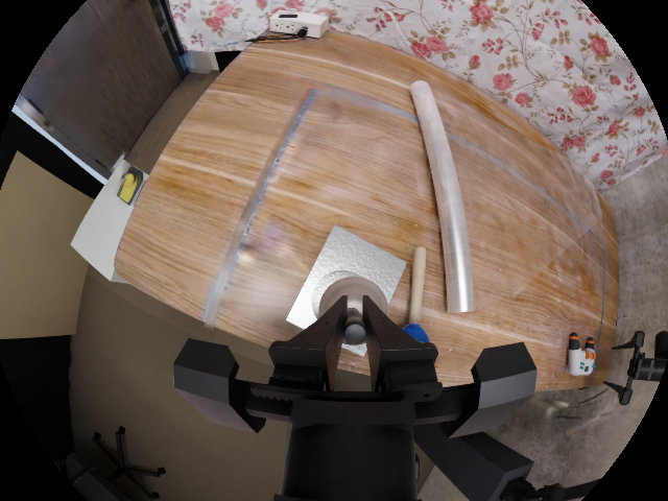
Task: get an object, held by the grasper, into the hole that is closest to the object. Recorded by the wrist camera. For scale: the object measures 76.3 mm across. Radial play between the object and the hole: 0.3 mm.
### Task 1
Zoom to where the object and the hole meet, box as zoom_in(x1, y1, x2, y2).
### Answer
zoom_in(240, 190, 450, 400)
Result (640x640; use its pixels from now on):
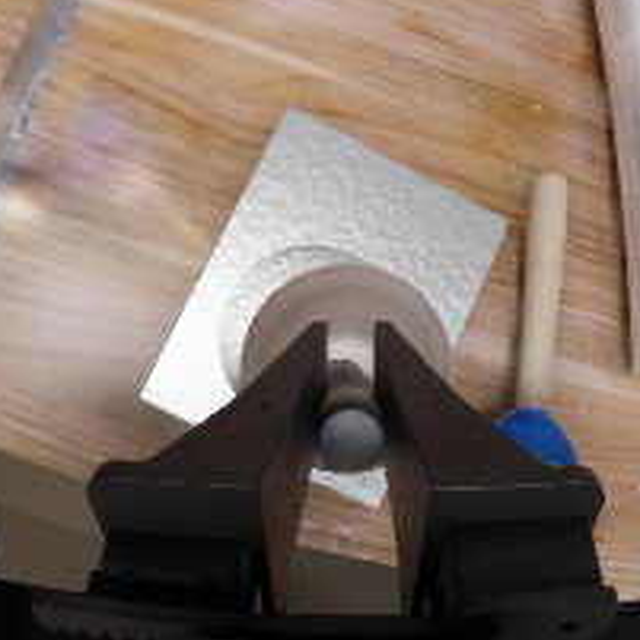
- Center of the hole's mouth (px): (314, 340)
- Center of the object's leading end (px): (346, 369)
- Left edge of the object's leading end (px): (240, 368)
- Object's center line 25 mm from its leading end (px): (347, 377)
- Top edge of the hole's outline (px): (314, 244)
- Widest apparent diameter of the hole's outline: 191 px
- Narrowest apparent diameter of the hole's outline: 188 px
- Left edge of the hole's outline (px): (217, 340)
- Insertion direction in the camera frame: [-0.13, 0.19, 0.97]
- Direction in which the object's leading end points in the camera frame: [0.08, 0.15, 0.99]
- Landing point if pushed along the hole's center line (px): (329, 365)
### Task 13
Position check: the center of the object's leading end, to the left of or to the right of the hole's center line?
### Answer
Right
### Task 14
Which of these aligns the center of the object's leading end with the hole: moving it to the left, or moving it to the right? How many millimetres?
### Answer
Left, 6.1 mm
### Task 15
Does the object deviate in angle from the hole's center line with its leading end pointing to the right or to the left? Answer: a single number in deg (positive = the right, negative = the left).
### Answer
12
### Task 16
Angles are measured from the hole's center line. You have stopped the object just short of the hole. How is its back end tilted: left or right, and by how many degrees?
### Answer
Left, 12°
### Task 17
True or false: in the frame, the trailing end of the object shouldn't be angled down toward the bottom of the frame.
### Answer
True
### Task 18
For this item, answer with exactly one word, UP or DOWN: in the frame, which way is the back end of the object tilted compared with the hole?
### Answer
DOWN
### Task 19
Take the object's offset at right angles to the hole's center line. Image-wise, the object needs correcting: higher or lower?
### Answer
Higher
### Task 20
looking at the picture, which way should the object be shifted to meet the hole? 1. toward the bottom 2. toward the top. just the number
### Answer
2
